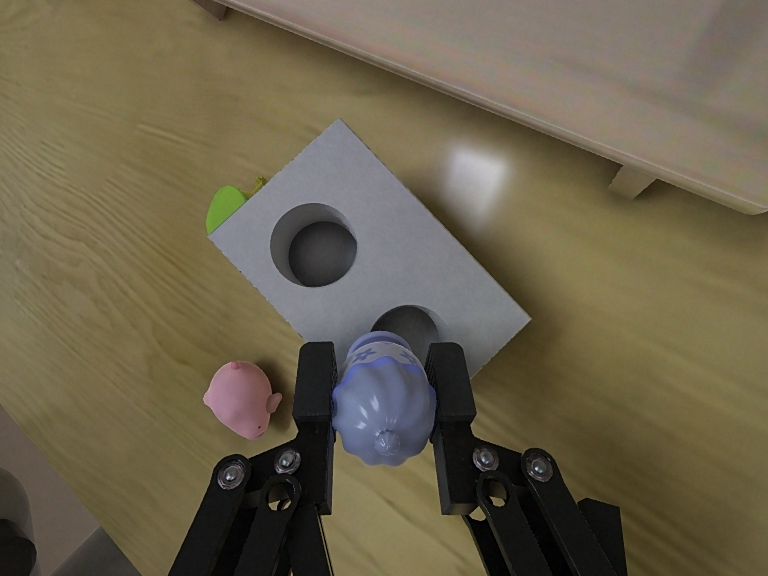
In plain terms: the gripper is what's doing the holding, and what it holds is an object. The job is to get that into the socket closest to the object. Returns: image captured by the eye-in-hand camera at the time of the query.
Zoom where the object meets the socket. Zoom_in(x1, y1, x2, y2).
zoom_in(250, 290, 480, 520)
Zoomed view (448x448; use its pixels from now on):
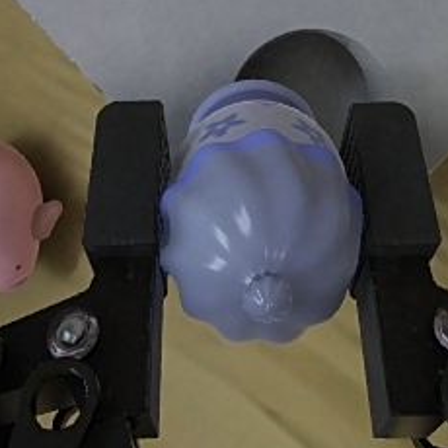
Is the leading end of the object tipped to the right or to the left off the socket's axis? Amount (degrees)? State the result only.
left, 1 deg
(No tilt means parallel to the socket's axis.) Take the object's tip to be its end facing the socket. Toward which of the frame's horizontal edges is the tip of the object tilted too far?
Toward the top edge
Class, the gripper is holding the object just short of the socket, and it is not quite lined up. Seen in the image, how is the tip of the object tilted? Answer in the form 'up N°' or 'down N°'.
up 13°
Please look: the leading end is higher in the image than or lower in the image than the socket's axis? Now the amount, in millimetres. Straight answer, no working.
lower, 3.8 mm
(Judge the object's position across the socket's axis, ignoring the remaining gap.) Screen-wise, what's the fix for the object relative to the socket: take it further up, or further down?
Take it further up on the screen.
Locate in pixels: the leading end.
[253, 142]
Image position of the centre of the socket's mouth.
[312, 113]
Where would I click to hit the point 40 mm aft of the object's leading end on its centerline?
[267, 297]
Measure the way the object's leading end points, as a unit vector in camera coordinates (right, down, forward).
[-0.04, -0.18, 0.98]
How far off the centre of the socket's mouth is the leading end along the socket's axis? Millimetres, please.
Unclear from nearly end-on: probably 0 to 12 mm. A look from the side would help.
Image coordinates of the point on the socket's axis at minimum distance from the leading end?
[315, 116]
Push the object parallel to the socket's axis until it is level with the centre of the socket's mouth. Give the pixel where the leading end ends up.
[253, 137]
